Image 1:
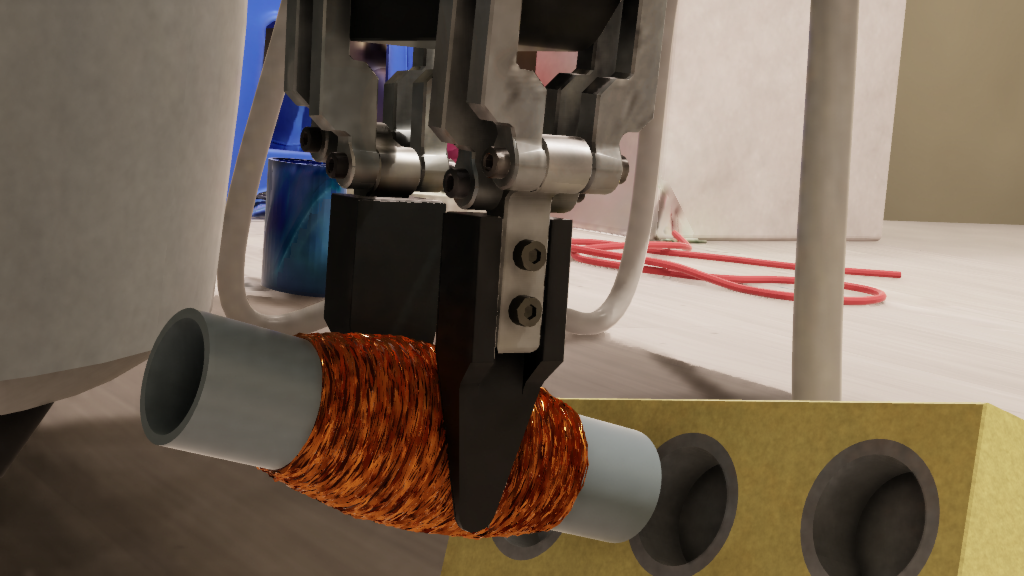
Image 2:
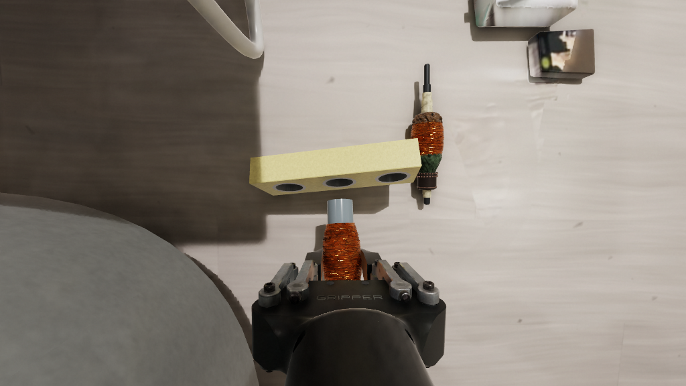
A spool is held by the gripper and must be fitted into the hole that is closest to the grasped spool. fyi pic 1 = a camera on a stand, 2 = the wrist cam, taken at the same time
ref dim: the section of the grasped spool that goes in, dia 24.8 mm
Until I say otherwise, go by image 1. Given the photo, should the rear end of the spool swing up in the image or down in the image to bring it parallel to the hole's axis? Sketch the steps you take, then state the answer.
Leading end at (621, 485)
50 mm back along its center line: (436, 440)
If it were straight, that would be at (442, 425)
The difference has a component of 16.3 px down in the image
At about 5.09 px/mm, that's 16.3 / 5.09 = 3.2 mm
Its rear end leans asin(3.2 / 50) = 4° that way, so its leading end points up in the image
=> Up
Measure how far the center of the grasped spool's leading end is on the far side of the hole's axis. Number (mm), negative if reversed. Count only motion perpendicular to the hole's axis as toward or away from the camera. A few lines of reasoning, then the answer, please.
Image 1: leading end at (621, 485), hole at (680, 505)
Image 2: leading end at (339, 200), hole at (339, 182)
Let g be the gap along the axis, d the offset away from image 1's camera, and s the offset downward in image 1
s ≈ 0.1 mm
In image 1 it looks 13.4 mm out along the axis: 0.71 g + 0.7 d = 13.4
In image 2 it looks -0.6 mm across the axis (right is positive): -1.0 d - 0.02 s = -0.6
Solving: g = 18.3 mm, d = 0.6 mm
=> 0.6
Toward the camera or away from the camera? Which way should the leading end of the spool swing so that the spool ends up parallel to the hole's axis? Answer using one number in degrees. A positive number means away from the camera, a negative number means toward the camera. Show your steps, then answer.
Leading end at (621, 485)
50 mm back along its center line: (436, 440)
If it were straight, that would be at (442, 425)
The difference has a component of 2.0 px away from the camera
At about 2.95 px/mm, that's 2.0 / 2.95 = 0.7 mm
Its rear end leans asin(0.7 / 50) = 1° that way, so its leading end points toward the camera
=> 1
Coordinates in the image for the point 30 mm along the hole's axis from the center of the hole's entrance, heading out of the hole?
(583, 472)
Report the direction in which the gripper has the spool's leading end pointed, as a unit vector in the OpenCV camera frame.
[0.77, 0.25, 0.58]
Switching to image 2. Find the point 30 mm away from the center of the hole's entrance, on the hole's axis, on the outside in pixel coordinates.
(340, 212)
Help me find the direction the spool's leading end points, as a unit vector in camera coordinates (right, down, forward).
[-0.04, -0.98, 0.18]
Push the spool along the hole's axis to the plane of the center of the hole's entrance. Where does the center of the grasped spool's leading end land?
(338, 182)
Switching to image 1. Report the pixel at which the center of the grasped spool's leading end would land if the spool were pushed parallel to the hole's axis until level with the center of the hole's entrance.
(678, 505)
